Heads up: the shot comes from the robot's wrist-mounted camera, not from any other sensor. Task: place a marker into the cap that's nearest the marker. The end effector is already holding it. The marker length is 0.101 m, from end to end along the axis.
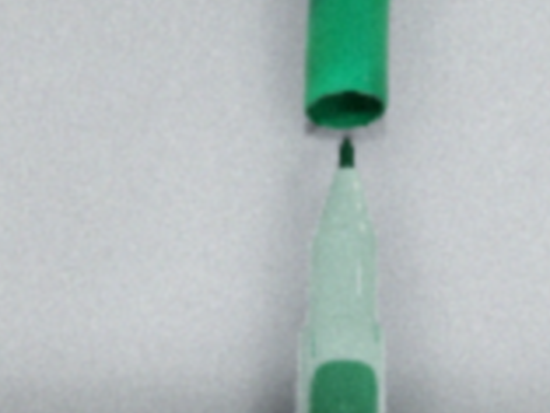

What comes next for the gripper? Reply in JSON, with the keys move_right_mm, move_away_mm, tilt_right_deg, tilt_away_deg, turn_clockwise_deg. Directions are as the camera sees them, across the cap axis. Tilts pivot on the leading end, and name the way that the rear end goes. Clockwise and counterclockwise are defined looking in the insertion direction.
{"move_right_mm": -0.2, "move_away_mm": 1.9, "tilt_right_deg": 1, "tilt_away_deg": 1, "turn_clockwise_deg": 0}

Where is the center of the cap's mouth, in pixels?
(345, 110)

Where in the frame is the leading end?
(347, 132)

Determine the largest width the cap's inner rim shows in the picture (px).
74 px

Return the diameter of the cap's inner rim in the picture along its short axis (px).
35 px

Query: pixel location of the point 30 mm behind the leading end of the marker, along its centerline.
(341, 373)

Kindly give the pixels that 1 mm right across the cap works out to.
8.3

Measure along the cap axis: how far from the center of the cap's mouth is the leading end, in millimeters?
3.8 mm

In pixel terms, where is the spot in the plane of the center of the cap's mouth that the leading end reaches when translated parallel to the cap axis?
(347, 102)

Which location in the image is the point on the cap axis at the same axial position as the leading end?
(345, 140)
